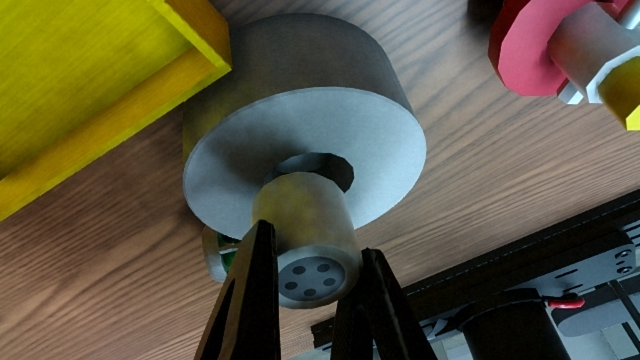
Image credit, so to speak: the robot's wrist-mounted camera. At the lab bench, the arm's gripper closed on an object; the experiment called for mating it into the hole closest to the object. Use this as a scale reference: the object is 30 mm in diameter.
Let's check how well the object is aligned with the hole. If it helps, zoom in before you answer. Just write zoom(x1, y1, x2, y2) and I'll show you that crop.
zoom(180, 80, 410, 310)
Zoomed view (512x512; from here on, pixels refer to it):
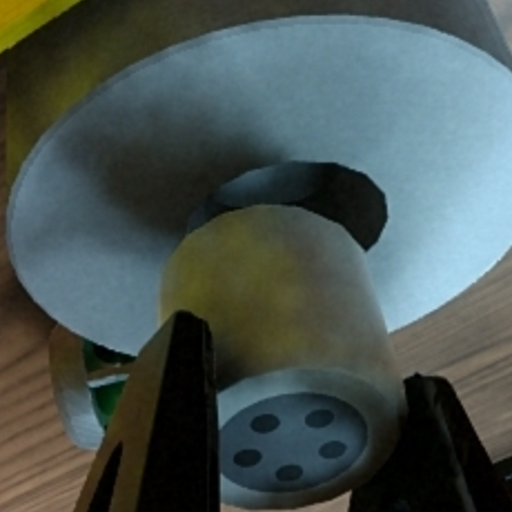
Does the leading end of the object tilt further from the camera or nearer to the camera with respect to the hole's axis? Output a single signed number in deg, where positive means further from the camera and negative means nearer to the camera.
13
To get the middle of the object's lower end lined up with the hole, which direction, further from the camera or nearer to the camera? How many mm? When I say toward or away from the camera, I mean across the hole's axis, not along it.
5 mm further
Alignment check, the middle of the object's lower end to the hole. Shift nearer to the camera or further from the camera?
Further
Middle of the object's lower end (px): (262,278)
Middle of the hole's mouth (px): (287,230)
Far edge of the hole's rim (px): (298,286)
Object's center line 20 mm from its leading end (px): (280,382)
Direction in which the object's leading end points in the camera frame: [-0.15, -0.63, 0.77]
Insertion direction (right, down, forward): [-0.19, -0.78, 0.60]
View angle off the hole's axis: 53°
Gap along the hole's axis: 11 mm
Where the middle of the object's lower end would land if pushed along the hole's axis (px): (251,219)
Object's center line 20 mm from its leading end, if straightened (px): (286,401)
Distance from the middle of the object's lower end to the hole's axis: 7 mm
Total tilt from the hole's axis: 13°
